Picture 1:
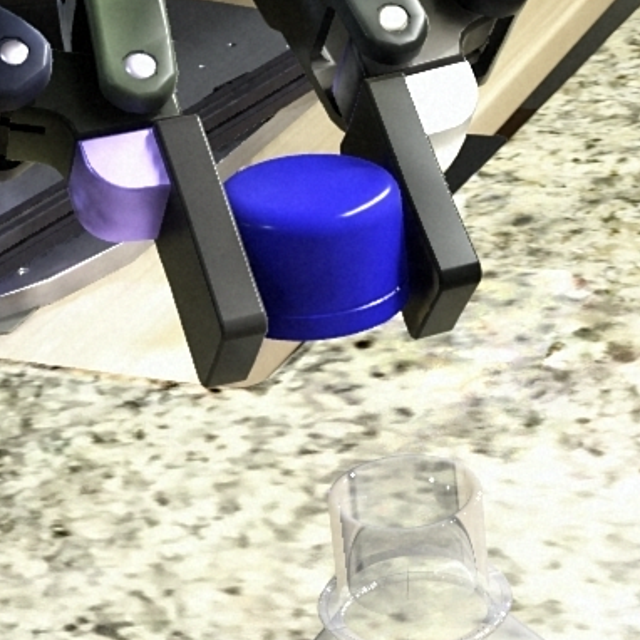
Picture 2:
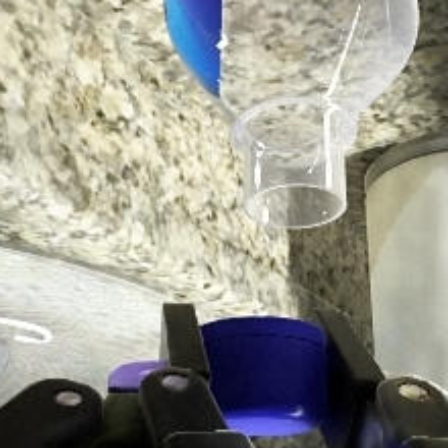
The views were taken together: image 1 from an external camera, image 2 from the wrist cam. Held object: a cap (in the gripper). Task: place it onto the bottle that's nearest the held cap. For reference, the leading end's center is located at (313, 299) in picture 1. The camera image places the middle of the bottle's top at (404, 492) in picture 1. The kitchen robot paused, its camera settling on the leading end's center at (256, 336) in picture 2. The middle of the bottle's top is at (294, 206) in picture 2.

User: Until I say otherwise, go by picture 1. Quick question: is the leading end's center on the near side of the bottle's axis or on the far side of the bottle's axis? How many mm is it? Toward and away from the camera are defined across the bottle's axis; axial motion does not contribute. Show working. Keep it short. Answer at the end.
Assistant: Picture 1: leading end at (313, 299), bottle at (404, 492)
Picture 2: leading end at (256, 336), bottle at (294, 206)
Let g be the gap along the axis, d the offset away from picture 1's camera, and s the offset to the right in picture 1
s ≈ -11.3 mm
In picture 1 it looks 31.2 mm out along the axis: 0.86 g + 0.51 d + 0.01 s = 31.2
In picture 2 it looks 28.4 mm out along the axis: 0.89 g - 0.38 d + 0.25 s = 28.4
Solving: g = 35.6 mm, d = 1.3 mm
Answer: 1.3 mm to the far side
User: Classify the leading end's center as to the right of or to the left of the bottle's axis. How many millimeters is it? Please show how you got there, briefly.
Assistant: Leading end at (313, 299), bottle at (404, 492)
Gap along the axis ≈ 35.6 mm
Pushed straight on, it lands at (334, 495)
Its miss has a component of 69.5 px left
Scale that way ≈ 6.14 px/mm
Offset = 69.5 / 6.14 = 11.3 mm
Answer: 11.3 mm left
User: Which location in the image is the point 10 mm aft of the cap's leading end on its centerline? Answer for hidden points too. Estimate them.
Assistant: (308, 241)
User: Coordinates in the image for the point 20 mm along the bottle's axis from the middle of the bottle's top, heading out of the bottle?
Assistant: (394, 384)
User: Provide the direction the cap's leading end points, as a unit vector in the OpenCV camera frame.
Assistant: [0.09, 0.89, 0.45]
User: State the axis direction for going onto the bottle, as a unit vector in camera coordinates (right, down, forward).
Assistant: [0.12, 0.88, 0.45]
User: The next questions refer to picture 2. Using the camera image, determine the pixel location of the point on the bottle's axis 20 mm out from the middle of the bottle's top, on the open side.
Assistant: (295, 282)
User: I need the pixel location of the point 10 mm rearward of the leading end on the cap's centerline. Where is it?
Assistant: (257, 380)
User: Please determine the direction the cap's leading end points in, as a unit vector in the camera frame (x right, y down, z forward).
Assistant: [0.03, -0.92, 0.38]
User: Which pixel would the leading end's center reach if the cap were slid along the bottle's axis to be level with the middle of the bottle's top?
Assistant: (256, 194)
